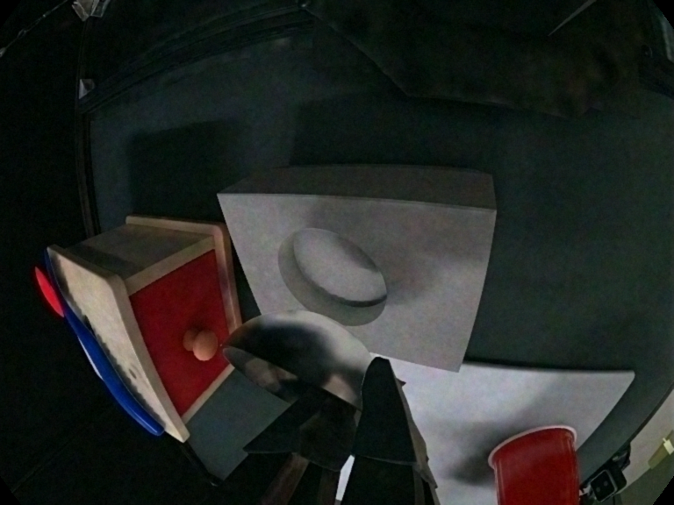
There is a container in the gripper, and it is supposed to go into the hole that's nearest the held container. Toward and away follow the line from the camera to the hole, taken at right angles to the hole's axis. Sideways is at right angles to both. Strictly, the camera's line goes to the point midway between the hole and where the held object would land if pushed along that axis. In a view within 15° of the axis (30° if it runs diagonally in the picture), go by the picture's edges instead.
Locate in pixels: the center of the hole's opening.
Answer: (328, 282)
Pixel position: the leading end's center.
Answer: (325, 334)
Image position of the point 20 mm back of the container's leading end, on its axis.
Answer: (297, 387)
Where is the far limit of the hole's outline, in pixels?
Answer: (309, 311)
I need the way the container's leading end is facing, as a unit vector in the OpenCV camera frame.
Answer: [0.39, -0.67, 0.63]
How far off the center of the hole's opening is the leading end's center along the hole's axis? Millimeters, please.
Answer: 29.5 mm
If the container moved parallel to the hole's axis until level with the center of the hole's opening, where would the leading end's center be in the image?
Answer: (360, 280)
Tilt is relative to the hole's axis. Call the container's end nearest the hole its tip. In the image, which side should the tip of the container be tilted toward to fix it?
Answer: Right
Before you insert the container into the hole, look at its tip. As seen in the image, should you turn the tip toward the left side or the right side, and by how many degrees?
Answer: The right side, 6.4 degrees
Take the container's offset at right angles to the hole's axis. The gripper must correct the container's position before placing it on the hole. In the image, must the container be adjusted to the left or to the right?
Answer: To the left
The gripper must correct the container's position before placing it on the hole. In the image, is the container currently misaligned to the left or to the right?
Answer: To the right
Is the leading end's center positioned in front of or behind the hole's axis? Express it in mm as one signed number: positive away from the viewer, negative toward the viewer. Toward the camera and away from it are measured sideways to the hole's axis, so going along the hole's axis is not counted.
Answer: -12.4
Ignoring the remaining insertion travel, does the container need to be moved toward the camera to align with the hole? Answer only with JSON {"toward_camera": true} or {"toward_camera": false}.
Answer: {"toward_camera": false}
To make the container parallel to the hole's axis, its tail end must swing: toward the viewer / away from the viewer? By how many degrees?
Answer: toward, 7.7°
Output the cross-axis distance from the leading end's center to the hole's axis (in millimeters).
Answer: 16.1 mm
